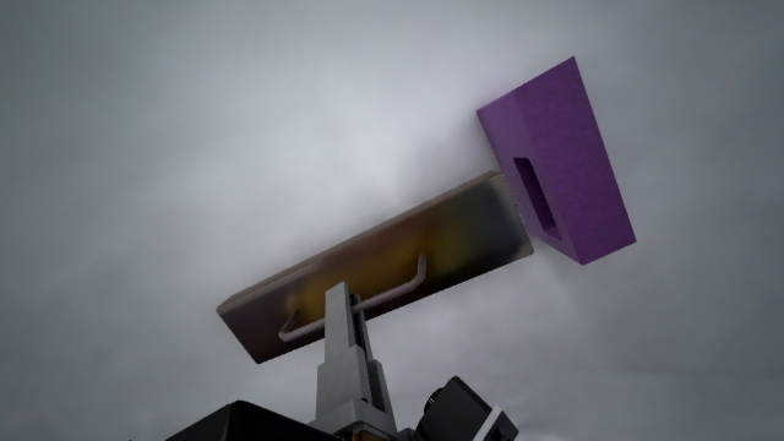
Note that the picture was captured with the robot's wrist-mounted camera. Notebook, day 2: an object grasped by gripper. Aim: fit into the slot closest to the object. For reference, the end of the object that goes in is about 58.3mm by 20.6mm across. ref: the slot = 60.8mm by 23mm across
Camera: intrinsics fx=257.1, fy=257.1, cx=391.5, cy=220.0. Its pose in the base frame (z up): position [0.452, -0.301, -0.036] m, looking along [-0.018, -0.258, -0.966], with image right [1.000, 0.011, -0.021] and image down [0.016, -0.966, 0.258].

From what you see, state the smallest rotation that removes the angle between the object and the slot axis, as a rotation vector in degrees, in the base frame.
[-2, 3, 1]
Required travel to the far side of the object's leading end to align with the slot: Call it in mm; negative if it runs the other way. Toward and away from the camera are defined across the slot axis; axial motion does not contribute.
+7
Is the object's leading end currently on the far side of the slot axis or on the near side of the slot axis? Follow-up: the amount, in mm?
Near side, 7 mm
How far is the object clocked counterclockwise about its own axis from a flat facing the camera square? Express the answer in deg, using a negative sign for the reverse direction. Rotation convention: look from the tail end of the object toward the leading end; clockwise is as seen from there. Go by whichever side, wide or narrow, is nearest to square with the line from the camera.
-21
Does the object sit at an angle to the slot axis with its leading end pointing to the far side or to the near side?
Near side
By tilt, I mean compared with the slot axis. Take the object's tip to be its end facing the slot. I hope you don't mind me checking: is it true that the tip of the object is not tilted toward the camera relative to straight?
No
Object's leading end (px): [514, 210]
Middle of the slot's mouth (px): [537, 198]
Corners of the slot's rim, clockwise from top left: [512, 157], [528, 157], [563, 242], [544, 231]
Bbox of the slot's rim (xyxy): [512, 157, 563, 242]
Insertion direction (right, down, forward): [0.88, -0.46, -0.14]
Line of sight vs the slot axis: 70°
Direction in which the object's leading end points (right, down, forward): [0.88, -0.43, -0.20]
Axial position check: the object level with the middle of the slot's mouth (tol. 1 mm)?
No
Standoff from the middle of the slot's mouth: 18 mm
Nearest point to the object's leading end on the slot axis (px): [511, 211]
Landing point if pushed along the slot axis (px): [541, 196]
